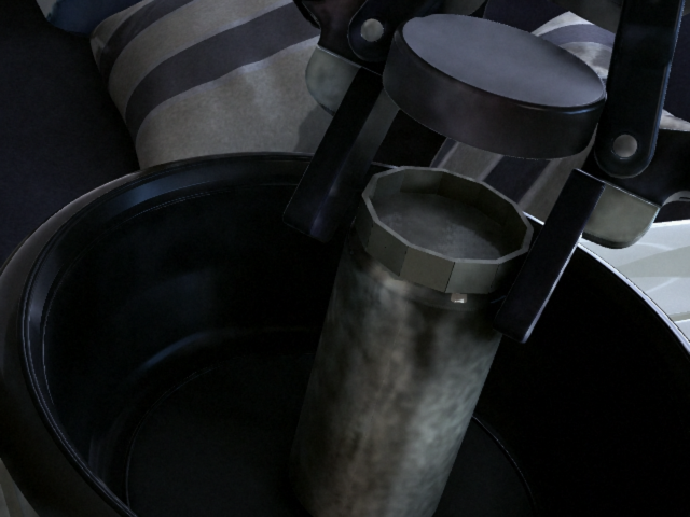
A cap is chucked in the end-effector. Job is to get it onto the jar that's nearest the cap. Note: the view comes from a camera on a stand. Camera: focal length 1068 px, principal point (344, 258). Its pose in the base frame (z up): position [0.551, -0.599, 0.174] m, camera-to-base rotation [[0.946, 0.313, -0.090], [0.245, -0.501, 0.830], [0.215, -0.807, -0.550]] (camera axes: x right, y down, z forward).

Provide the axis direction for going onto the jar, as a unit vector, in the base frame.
[0.00, 0.00, -1.00]
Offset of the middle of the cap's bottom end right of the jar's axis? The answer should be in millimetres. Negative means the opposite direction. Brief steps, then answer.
Bottom at (486, 106), jar at (448, 212)
Gap along the axis ≈ 25.7 mm
Pushed straight on, it lands at (452, 209)
Its miss has a component of 3.0 px right
Scale that way ≈ 4.58 px/mm
Offset = 3.0 / 4.58 = 0.7 mm
So: 0.7
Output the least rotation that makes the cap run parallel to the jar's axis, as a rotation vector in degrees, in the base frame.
[2, -1, 0]
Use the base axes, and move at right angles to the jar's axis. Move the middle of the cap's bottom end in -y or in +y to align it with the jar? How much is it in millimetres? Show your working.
Move right ≈ -0.6 mm, along [1.00, 0.01, 0.00]
Move away from the camera ≈ -1.5 mm, along [-0.01, 1.00, 0.00]
y: -0.6 × 0.01 + -1.5 × 1.0 = -1.5 mm
So: 1.5 mm -y
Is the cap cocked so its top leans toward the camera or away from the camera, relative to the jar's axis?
Away
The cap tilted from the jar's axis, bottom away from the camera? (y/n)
No
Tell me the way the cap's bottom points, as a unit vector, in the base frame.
[-0.02, -0.04, -1.00]
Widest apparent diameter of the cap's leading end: 217 px
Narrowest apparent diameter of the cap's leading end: 80 px
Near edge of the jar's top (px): (434, 256)
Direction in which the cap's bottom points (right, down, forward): [-0.24, 0.82, 0.52]
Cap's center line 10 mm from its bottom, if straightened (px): (500, 62)
